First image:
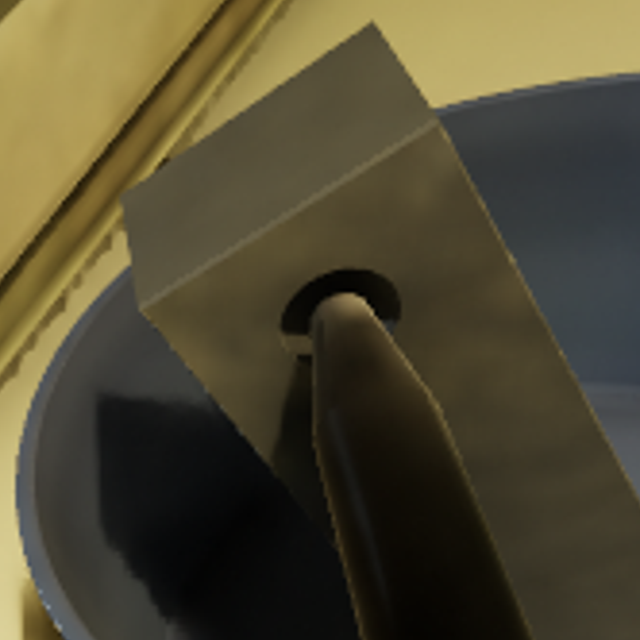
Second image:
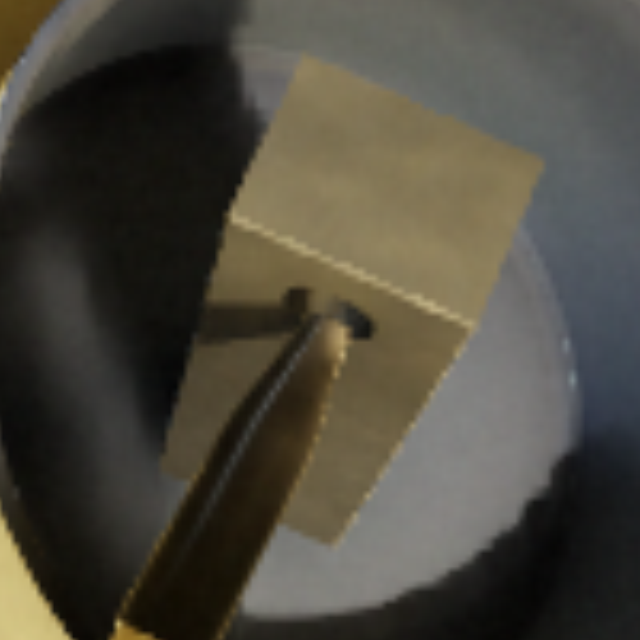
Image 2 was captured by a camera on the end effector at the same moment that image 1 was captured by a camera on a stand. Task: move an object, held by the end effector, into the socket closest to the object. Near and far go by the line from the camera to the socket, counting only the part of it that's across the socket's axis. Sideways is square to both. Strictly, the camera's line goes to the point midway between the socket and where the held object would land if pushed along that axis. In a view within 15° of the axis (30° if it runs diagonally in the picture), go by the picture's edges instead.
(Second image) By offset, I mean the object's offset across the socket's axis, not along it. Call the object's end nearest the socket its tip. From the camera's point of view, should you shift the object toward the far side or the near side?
The far side
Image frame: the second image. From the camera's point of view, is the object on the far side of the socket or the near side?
The near side
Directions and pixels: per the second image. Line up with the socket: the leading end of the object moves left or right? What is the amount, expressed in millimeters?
left, 0.4 mm
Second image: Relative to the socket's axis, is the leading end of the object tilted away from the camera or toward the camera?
toward
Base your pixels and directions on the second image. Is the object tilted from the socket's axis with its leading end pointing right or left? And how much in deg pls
right, 4°
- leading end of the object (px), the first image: (338, 312)
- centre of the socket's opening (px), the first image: (339, 319)
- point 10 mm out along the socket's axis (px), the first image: (370, 398)
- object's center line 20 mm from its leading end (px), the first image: (404, 517)
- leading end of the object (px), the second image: (330, 322)
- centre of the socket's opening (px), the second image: (329, 313)
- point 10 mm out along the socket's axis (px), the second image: (288, 405)
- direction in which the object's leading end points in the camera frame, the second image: [0.47, -0.88, 0.07]
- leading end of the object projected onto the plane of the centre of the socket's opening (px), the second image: (336, 308)
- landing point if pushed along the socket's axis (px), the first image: (334, 301)
